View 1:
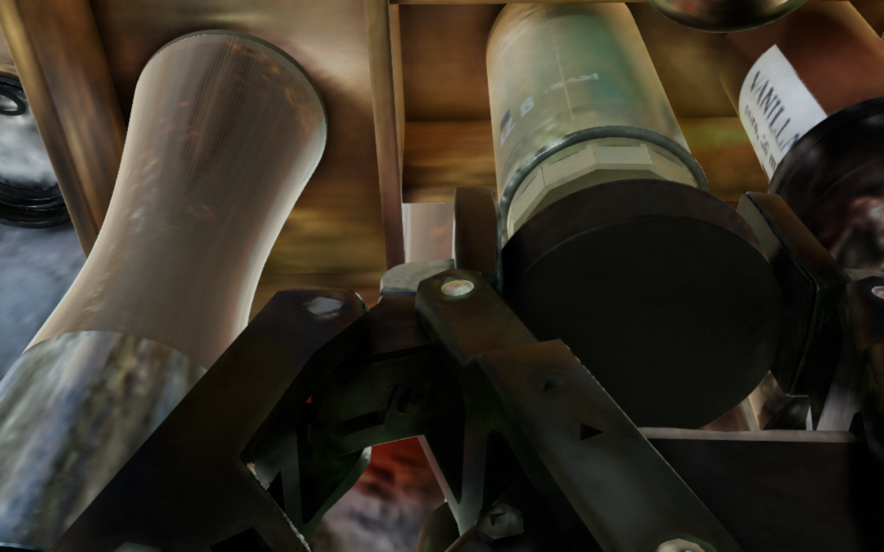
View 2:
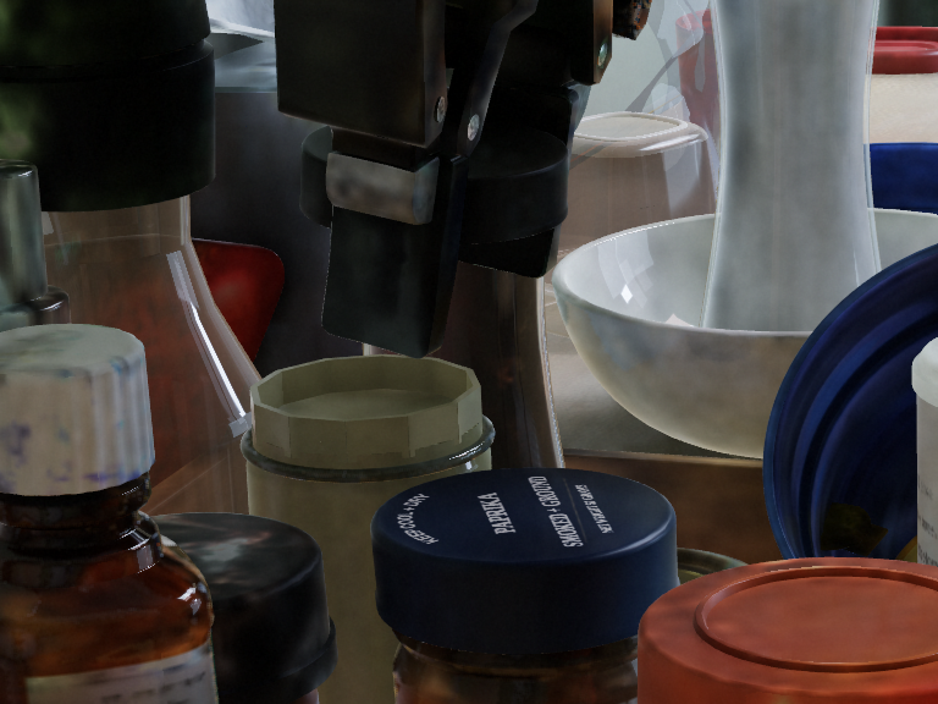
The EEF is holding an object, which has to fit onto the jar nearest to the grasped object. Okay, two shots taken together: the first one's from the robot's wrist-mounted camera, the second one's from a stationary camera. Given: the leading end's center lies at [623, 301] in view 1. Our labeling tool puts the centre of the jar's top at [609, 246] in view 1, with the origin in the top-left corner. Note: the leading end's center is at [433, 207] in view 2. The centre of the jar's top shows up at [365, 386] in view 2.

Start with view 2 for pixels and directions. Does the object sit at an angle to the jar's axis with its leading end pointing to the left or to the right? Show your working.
Leading end at [433, 207]
10 mm back along its center line: [435, 155]
If it were straight, that would be at [431, 155]
The difference has a component of 3.7 px to the right
At about 5.4 px/mm, that's 3.7 / 5.4 = 0.7 mm
Its back end leans asin(0.7 / 10) = 4° that way, so its leading end points to the left
Answer: left

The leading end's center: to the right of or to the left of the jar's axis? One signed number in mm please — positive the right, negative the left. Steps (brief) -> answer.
Leading end at [433, 207], jar at [365, 386]
Gap along the axis ≈ 34.3 mm
Pushed straight on, it lands at [441, 384]
Its miss has a component of 76.6 px to the right
Scale that way ≈ 5.29 px/mm
Offset = 76.6 / 5.29 = 14.5 mm
Answer: 14.5

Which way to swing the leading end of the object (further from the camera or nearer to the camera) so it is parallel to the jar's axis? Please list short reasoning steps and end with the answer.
If it were straight, the object would be seen about 77° from end-on
It's seen about 75° from end-on
Its back end leans 77 - 75 = 2° nearer to the camera, so its leading end points further from the camera
Answer: nearer

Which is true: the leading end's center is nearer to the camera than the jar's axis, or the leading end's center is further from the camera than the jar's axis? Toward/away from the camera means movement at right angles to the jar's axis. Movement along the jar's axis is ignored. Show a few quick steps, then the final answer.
View 2: leading end at [433, 207], jar at [365, 386]
View 1: leading end at [623, 301], jar at [609, 246]
Let g be the gap along the axis, d the offset away from view 2's camera, and s the offset to the right in view 2
s ≈ 14.5 mm
In view 2 it looks 32.4 mm out along the axis: 0.96 g + 0.28 d = 32.4
In view 1 it looks 0.1 mm across the axis (right is positive): -0.99 d - 0.1 s = 0.1
Solving: g = 34.2 mm, d = -1.6 mm
Answer: nearer

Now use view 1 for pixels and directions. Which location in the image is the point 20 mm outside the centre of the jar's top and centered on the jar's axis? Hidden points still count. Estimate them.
[624, 306]

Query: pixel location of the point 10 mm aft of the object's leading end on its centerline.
[633, 336]

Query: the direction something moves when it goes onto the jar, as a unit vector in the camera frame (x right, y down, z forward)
[0.00, -0.64, 0.77]

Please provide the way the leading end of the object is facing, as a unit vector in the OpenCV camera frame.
[0.00, -0.57, 0.82]

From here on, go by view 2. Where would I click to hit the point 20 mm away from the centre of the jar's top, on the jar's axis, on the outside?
[359, 284]

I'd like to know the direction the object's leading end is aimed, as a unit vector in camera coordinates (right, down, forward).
[-0.03, 0.95, 0.31]

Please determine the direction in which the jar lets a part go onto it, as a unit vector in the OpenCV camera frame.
[0.04, 0.96, 0.27]

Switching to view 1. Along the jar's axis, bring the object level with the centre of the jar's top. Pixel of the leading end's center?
[596, 193]

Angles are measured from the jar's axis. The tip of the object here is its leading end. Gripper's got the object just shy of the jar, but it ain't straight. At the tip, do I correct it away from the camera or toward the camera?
Toward

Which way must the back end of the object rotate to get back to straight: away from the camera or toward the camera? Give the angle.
Away from the camera, 4°

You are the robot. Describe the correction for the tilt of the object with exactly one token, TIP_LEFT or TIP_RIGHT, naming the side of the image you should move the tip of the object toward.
TIP_RIGHT

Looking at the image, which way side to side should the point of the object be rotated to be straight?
Right
